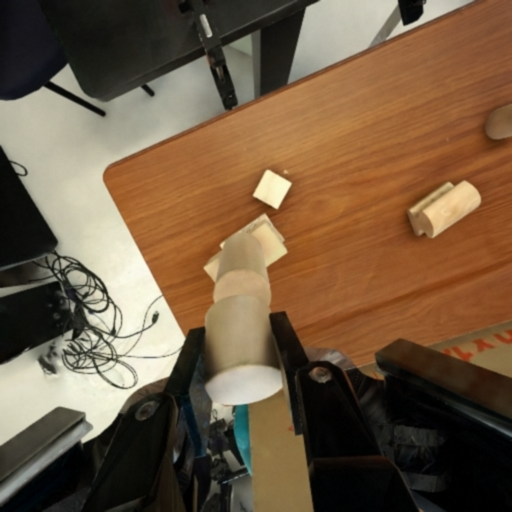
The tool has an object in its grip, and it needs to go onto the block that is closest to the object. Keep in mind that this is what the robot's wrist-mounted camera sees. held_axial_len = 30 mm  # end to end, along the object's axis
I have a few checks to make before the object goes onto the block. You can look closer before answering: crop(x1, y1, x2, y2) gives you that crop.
crop(120, 200, 320, 400)
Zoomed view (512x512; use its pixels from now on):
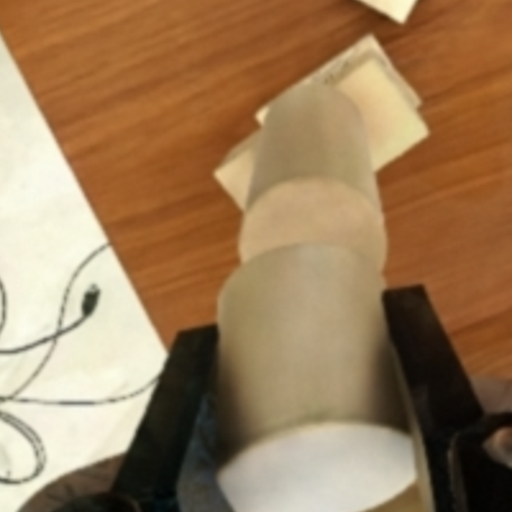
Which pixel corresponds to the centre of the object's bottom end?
(303, 298)
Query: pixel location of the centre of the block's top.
(312, 247)
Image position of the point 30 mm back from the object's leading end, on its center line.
(320, 480)
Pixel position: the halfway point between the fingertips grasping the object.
(312, 360)
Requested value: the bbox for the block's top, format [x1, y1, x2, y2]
[237, 176, 387, 314]
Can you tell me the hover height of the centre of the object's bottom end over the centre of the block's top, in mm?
22 mm
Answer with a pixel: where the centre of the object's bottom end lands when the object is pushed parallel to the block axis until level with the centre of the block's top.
(312, 244)
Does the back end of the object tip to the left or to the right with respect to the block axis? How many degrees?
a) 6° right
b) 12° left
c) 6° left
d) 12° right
d
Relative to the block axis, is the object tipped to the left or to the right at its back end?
right
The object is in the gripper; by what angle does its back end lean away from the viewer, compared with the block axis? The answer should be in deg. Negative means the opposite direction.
22
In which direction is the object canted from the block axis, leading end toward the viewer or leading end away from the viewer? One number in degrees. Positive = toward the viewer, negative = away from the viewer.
22
